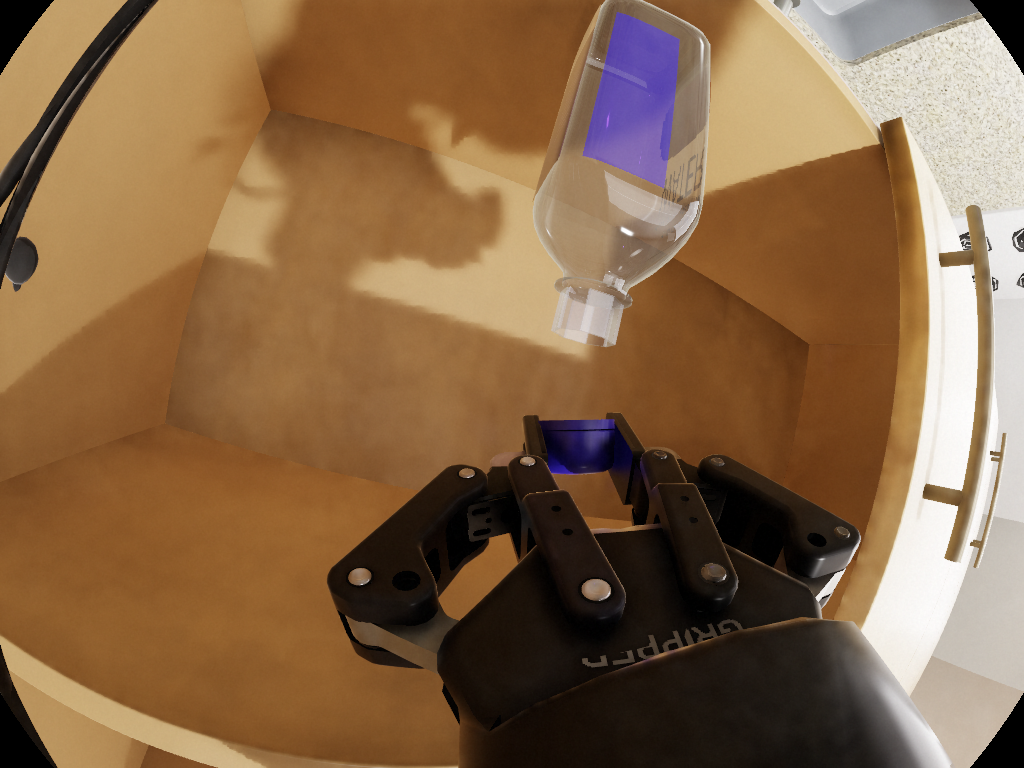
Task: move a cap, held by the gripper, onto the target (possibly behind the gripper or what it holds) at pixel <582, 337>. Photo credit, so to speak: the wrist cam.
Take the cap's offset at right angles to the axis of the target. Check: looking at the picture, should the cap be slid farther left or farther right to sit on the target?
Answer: Farther left
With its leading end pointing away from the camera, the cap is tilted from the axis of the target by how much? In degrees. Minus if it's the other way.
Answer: 1
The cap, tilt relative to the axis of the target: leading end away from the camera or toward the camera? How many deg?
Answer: 1° away
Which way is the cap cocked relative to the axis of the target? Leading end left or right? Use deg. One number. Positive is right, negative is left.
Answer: -15
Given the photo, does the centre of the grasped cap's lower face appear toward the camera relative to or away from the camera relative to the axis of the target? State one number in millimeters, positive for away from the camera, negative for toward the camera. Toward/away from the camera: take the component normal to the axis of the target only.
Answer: 5.3
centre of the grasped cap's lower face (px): (575, 420)
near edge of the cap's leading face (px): (576, 419)
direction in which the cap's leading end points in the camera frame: [-0.01, -1.00, 0.09]
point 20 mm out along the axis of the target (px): (570, 387)
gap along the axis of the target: 31.5 mm
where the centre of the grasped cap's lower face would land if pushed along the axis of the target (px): (594, 343)
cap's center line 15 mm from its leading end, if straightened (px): (565, 456)
